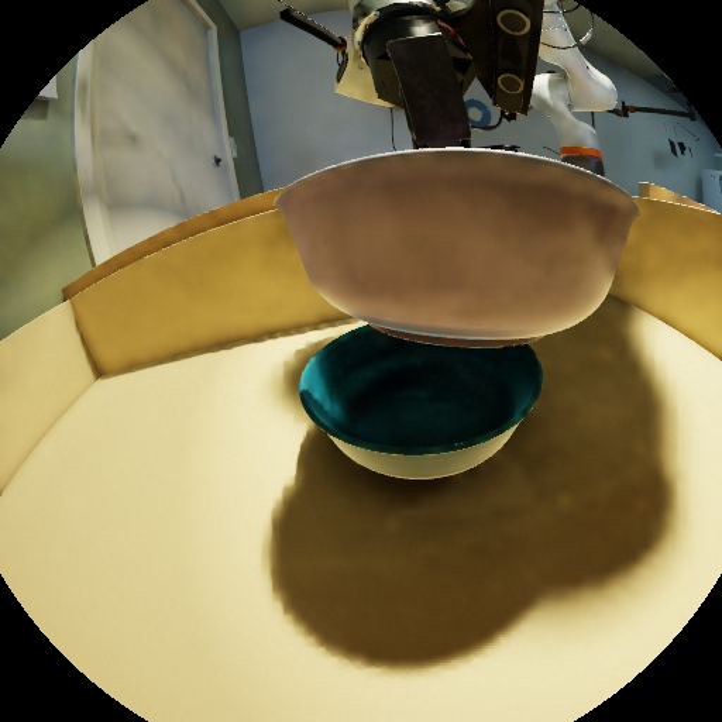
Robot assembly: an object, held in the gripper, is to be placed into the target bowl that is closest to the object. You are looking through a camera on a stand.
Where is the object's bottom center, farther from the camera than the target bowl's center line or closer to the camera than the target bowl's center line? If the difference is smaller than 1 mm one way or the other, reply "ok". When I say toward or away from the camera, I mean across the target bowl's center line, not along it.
Closer
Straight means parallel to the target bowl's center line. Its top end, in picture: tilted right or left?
right
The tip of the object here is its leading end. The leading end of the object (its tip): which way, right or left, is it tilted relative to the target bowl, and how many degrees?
Left, 5.0°
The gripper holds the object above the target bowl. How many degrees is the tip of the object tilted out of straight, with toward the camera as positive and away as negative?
+6.6°
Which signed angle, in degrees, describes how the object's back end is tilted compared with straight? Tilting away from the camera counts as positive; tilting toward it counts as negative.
+6.6°
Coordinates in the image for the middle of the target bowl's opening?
[419, 360]
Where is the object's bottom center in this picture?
[457, 315]
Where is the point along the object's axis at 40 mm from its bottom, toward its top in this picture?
[457, 203]
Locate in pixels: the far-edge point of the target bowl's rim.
[422, 317]
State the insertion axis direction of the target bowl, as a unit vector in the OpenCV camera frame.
[0.17, 0.86, 0.48]
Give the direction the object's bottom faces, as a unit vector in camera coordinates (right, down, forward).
[0.06, 0.92, 0.40]
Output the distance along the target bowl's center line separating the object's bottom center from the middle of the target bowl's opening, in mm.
30.6 mm
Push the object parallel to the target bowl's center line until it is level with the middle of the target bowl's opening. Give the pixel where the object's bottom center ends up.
[457, 384]
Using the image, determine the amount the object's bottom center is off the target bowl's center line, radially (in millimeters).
27.3 mm
